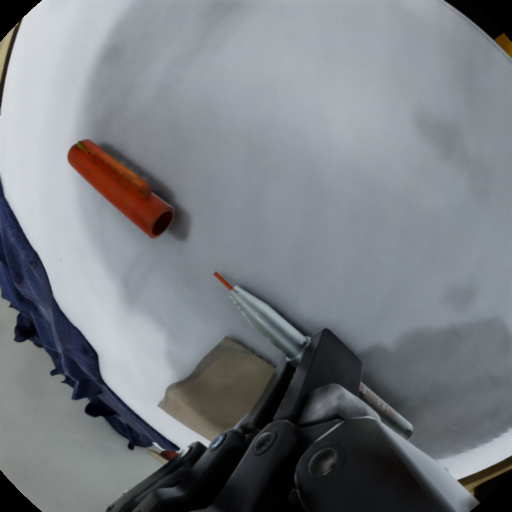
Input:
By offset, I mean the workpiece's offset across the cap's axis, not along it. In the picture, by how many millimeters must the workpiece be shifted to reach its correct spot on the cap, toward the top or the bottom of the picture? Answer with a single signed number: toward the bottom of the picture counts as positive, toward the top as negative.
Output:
-2.5 mm

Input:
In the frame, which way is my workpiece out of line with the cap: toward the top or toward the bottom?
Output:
bottom

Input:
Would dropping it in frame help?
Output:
No

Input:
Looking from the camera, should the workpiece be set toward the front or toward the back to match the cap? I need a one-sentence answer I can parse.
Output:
It should be set toward the front.

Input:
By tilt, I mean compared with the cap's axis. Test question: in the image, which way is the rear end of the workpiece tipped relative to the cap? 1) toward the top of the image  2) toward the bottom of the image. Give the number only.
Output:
2
